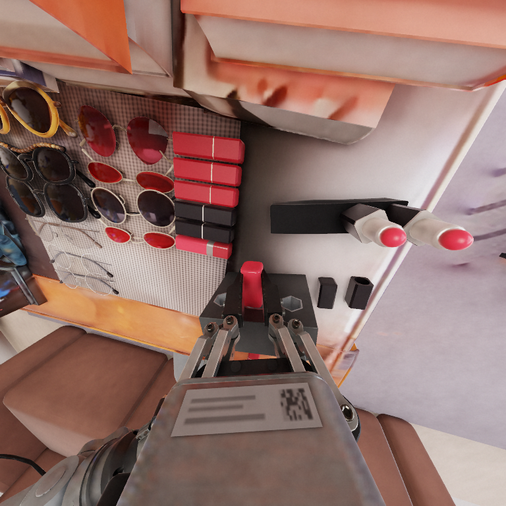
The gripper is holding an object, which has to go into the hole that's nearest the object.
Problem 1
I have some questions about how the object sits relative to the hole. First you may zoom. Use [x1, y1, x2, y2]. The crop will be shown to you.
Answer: [170, 220, 270, 320]
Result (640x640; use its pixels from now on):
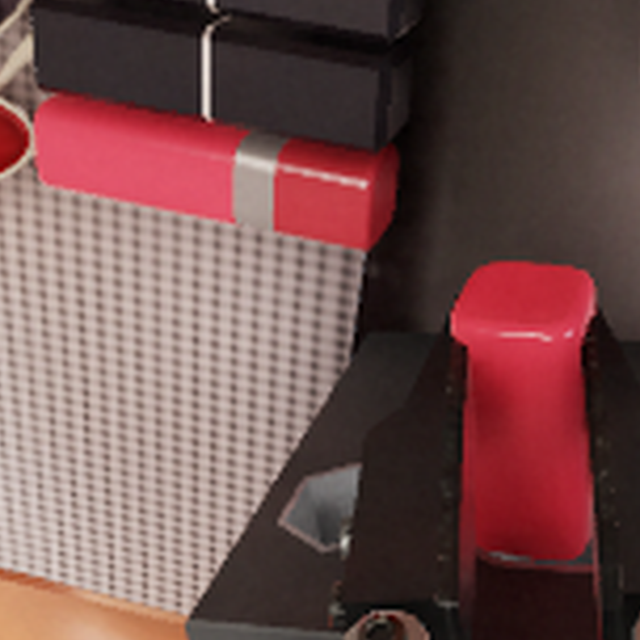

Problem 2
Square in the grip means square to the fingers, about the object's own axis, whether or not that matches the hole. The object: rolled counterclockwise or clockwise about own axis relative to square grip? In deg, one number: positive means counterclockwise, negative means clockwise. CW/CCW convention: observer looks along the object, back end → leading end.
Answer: -15

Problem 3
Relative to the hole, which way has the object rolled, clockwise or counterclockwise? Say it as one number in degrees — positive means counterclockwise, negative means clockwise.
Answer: -4

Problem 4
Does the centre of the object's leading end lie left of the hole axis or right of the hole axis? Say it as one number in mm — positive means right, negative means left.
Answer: -3

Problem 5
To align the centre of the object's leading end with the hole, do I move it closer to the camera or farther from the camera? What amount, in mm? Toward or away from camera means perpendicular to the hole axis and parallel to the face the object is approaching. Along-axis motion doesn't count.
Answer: 0 mm

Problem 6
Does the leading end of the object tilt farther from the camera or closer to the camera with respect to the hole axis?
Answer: Farther

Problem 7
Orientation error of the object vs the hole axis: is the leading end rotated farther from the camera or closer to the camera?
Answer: Farther

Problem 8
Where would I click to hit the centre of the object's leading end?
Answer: (536, 513)

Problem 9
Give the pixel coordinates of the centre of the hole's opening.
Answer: (553, 517)

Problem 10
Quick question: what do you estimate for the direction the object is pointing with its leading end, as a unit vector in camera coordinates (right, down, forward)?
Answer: [0.05, 0.89, 0.46]

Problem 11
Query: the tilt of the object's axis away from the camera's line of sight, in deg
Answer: 46

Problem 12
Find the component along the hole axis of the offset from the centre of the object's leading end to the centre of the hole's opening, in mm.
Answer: 1

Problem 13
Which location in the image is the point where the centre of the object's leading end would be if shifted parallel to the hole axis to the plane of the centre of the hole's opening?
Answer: (537, 518)
